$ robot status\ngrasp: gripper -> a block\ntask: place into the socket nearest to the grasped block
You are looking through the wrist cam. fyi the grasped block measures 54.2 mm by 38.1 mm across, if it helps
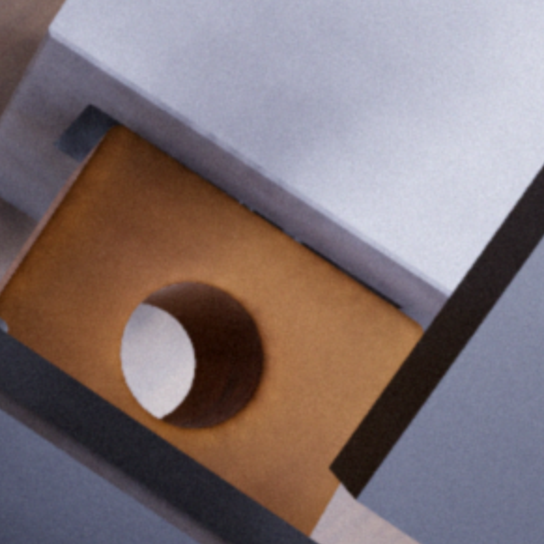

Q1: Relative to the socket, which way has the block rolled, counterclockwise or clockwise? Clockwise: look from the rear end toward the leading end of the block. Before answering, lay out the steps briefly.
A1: Across its leading end, its midline runs from (93, 146) to (376, 336)
Matched to the socket, that would run from (94, 145) to (374, 336)
So it's rolled about 2° counterclockwise
So: counterclockwise
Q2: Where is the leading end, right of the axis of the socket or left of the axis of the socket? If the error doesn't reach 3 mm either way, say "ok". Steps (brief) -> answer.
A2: Leading end at (235, 241), socket at (211, 219)
Gap along the axis ≈ 1.7 mm
Pushed straight in, it lands at (240, 232)
Its miss has a component of 31.4 px right
Scale that way ≈ 6.32 px/mm
Offset = 31.4 / 6.32 = 5.0 mm
So: right
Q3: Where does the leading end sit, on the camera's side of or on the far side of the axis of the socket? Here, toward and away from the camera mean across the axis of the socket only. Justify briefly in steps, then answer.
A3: Leading end at (235, 241), socket at (211, 219)
Gap along the axis ≈ 1.7 mm
Pushed straight in, it lands at (240, 232)
Its miss has a component of 3.4 px towards the camera
Scale that way ≈ 1.41 px/mm
Offset = 3.4 / 1.41 = 2.4 mm
So: camera's side
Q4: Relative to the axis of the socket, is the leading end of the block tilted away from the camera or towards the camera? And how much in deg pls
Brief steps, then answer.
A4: If it were straight, the block would be seen about 77° from end-on
It's seen about 74° from end-on
Its rear end leans 77 - 74 = 3° towards the camera, so its leading end points away from the camera
So: 3 degrees away
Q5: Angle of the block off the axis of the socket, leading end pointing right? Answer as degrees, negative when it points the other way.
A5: 1
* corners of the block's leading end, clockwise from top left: (117, 117), (431, 329), (331, 342), (74, 169)
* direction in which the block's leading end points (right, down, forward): [0.55, -0.81, 0.19]
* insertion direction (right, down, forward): [0.53, -0.83, 0.14]
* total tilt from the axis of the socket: 3 degrees
